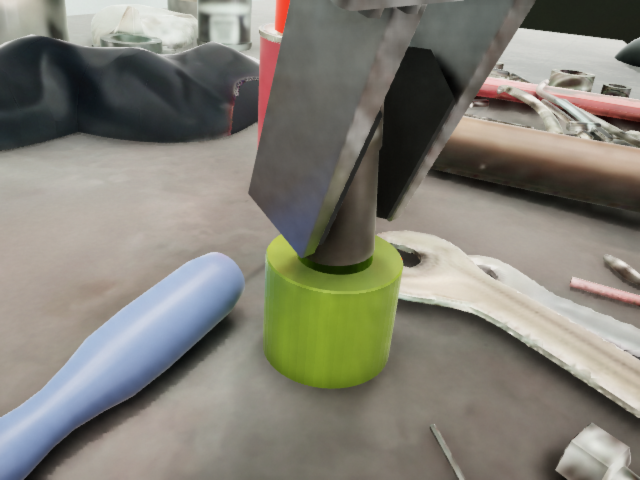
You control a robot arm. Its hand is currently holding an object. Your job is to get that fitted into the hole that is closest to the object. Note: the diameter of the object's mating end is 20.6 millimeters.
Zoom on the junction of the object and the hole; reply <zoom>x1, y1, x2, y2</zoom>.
<zoom>270, 190, 410, 330</zoom>
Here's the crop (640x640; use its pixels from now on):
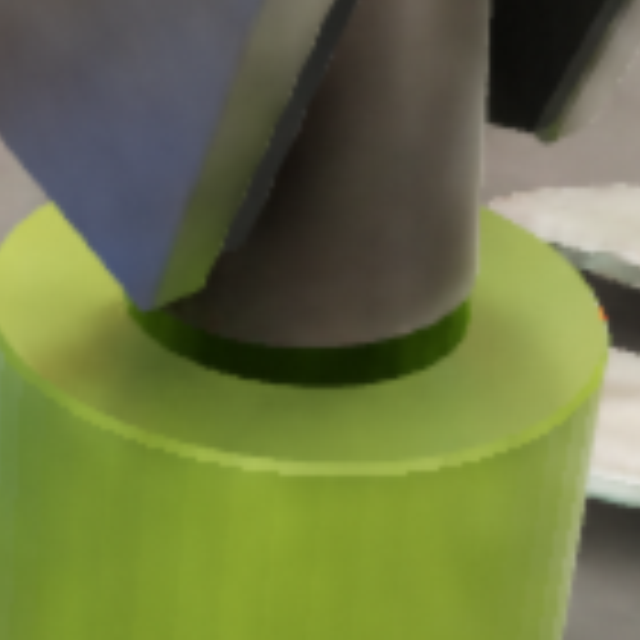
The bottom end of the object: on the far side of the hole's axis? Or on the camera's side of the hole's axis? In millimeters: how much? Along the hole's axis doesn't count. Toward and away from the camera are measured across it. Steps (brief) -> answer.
Lower end at (306, 264), hole at (296, 295)
Gap along the axis ≈ 3.9 mm
Pushed straight in, it lands at (300, 321)
Its miss has a component of 25.2 px towards the camera
Scale that way ≈ 7.97 px/mm
Offset = 25.2 / 7.97 = 3.2 mm
Final answer: 3.2 mm to the camera's side
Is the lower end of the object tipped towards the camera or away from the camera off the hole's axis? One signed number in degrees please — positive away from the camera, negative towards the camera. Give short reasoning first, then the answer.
Lower end at (306, 264)
10 mm back along its center line: (308, 111)
If it were straight, that would be at (321, 113)
The difference has a component of 1.1 px away from the camera
At about 7.22 px/mm, that's 1.1 / 7.22 = 0.2 mm
Its rear end leans asin(0.2 / 10) = 1° that way, so its lower end points towards the camera
Final answer: -1
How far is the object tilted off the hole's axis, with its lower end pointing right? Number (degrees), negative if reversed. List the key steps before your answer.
Lower end at (306, 264)
10 mm back along its center line: (308, 111)
If it were straight, that would be at (321, 113)
The difference has a component of 13.5 px left
At about 17.26 px/mm, that's 13.5 / 17.26 = 0.8 mm
Its rear end leans asin(0.8 / 10) = 5° that way, so its lower end points right
Final answer: 5
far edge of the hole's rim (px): (304, 215)
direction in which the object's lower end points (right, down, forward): [0.00, 0.90, 0.44]
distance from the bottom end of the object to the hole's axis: 3.2 mm
